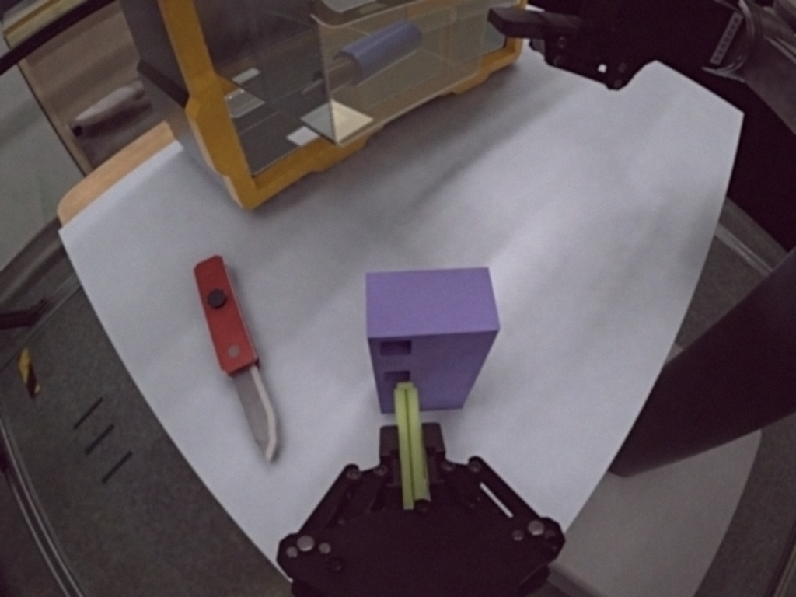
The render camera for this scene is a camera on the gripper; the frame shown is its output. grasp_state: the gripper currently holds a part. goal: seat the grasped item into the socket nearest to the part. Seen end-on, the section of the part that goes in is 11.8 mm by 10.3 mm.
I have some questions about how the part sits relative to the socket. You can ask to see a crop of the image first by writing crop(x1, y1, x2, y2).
crop(320, 340, 480, 500)
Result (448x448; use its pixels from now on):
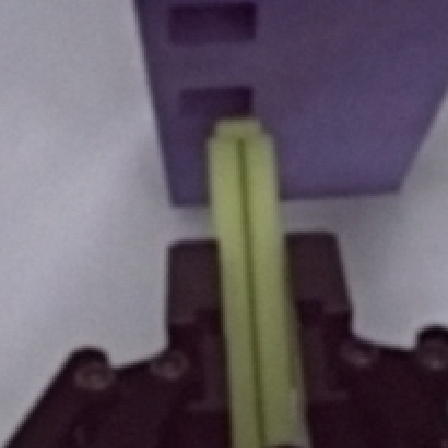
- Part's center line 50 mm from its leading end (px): (258, 431)
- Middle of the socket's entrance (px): (215, 102)
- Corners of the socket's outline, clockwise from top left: (175, 89), (253, 85), (252, 114), (179, 118)
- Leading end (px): (237, 128)
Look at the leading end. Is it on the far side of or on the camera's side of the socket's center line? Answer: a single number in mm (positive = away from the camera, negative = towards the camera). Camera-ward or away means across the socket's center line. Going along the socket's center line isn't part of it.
7
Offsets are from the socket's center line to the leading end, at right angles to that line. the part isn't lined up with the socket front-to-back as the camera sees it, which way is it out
back, away from the camera
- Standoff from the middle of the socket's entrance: 2 mm
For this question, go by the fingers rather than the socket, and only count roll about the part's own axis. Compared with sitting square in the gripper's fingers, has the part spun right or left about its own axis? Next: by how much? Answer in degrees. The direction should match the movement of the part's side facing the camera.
0°
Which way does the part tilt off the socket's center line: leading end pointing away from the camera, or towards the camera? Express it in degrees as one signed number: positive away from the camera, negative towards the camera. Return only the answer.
-1
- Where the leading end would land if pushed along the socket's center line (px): (236, 114)
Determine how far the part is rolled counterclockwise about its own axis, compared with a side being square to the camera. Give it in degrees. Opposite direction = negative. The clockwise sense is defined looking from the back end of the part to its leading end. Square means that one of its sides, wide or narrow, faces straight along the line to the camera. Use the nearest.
-1
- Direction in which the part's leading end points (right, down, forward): [-0.06, -0.87, 0.50]
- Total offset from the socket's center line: 7 mm
